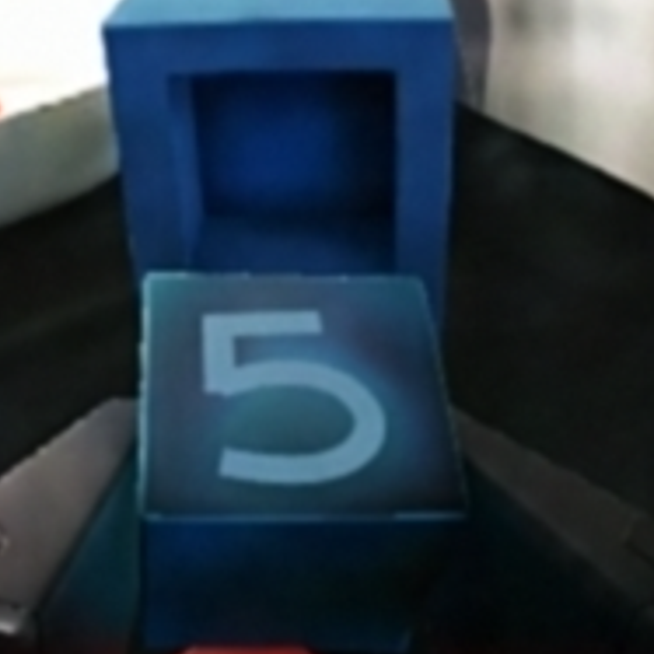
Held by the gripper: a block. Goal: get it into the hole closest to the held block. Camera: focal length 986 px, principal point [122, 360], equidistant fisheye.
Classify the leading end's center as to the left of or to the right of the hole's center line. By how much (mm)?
right, 1.7 mm

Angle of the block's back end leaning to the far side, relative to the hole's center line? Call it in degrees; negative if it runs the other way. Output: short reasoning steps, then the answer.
If it were straight, the block would be seen about 37° from end-on
It's seen about 51° from end-on
Its back end leans 51 - 37 = 14° to the far side, so its leading end points to the near side
Answer: 14

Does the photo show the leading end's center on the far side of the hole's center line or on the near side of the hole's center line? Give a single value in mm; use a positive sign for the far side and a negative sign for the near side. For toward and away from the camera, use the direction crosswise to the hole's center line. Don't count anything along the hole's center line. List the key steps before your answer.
Leading end at [272, 361], hole at [287, 176]
Gap along the axis ≈ 35.5 mm
Pushed straight in, it lands at [293, 217]
Its miss has a component of 39.9 px to the far side
Scale that way ≈ 6.1 px/mm
Offset = 39.9 / 6.1 = 6.5 mm
Answer: 6.5

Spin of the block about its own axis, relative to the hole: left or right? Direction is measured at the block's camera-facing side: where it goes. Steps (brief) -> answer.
Across its leading end, its midline runs from [145, 360] to [397, 362]
Matched to the hole, that would run from [146, 370] to [399, 351]
So it's rolled about 8° right
Answer: right

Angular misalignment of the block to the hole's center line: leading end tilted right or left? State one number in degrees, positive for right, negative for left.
-11

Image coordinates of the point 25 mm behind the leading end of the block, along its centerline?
[286, 551]

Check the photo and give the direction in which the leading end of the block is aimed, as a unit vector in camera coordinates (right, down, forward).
[0.03, -0.77, 0.63]
